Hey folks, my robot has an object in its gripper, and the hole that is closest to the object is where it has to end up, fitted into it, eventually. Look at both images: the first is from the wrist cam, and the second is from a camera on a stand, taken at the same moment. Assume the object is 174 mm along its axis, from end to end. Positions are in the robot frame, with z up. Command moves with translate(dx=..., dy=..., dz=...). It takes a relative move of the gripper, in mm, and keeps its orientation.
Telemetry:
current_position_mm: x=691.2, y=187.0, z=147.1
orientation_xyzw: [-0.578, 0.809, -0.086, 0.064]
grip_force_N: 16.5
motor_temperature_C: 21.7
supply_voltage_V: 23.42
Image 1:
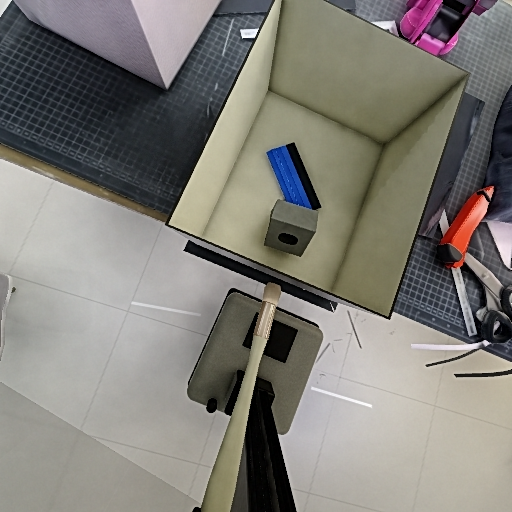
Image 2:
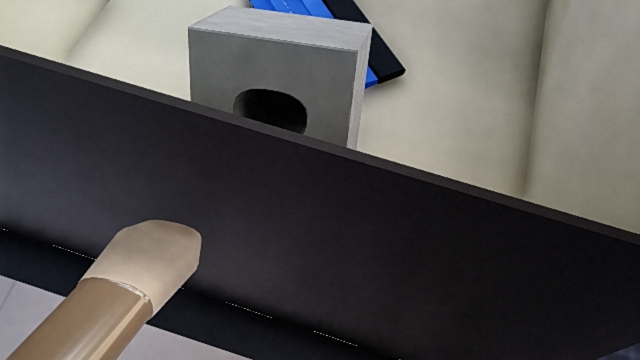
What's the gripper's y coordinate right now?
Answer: 187.0
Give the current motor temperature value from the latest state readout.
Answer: 21.7 C
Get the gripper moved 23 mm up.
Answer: translate(dx=0.0, dy=0.0, dz=23.0)
